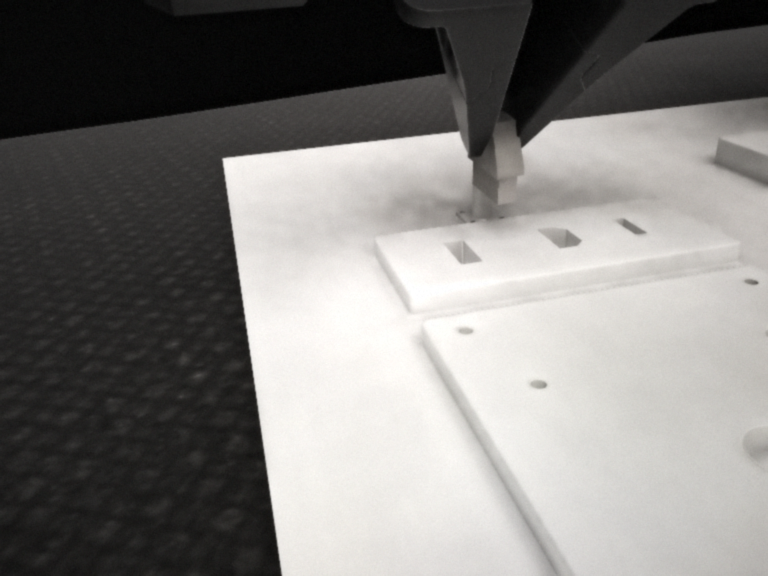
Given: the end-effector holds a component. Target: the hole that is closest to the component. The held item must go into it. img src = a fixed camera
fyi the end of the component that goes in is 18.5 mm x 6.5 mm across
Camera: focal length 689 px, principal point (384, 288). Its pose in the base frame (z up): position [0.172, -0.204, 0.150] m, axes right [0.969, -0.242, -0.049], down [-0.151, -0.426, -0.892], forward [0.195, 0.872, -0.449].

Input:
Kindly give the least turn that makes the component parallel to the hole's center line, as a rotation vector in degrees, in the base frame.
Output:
[-6, 1, 0]
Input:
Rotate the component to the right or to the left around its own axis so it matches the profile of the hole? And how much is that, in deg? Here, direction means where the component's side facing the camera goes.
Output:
left, 6°
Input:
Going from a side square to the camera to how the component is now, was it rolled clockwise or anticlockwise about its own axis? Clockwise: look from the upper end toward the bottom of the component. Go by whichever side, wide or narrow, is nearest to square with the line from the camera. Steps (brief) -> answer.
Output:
Across its bottom, its midline runs from (484, 194) to (501, 190)
Square to the camera, that would run from (483, 192) to (503, 192)
So it's rolled about 29° anticlockwise
Answer: anticlockwise
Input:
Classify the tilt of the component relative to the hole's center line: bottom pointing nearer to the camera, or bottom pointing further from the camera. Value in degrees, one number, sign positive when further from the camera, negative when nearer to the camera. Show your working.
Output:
Bottom at (493, 192)
20 mm back along its center line: (496, 134)
If it were straight, that would be at (494, 133)
The difference has a component of 1.5 px nearer to the camera
At about 0.8 px/mm, that's 1.5 / 0.8 = 1.9 mm
Its upper end leans asin(1.9 / 20) = 5° that way, so its bottom points further from the camera
Answer: 5
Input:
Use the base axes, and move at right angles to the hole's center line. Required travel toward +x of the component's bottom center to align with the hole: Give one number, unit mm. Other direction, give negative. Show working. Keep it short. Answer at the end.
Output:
Move to the right ≈ -10.2 mm, along [0.93, -0.36, 0.00]
Move further from the camera ≈ -4.3 mm, along [0.36, 0.93, 0.00]
x: -10.2 × 0.93 + -4.3 × 0.36 = -11.0 mm
Answer: -11.0
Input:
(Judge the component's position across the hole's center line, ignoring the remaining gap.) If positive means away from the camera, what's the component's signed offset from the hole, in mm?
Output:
+4.3 mm
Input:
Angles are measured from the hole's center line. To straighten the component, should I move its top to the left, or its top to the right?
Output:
Top to the left
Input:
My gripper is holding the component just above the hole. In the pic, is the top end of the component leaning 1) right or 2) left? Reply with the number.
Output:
1
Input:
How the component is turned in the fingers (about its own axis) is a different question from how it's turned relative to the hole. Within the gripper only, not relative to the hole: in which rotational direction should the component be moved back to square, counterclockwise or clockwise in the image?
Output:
Clockwise
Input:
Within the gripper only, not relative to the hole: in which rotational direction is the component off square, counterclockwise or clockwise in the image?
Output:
Counterclockwise
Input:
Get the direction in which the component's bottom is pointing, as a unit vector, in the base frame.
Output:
[0.01, 0.10, -1.00]
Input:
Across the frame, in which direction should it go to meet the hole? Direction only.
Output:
left
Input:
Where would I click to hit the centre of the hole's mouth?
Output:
(462, 251)
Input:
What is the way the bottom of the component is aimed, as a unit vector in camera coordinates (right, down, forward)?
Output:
[0.03, 0.85, 0.53]
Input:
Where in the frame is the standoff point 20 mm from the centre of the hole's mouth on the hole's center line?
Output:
(462, 195)
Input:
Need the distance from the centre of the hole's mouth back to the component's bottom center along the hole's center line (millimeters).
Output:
19.6 mm
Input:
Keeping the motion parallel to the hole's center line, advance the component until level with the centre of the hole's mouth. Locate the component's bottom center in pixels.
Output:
(492, 246)
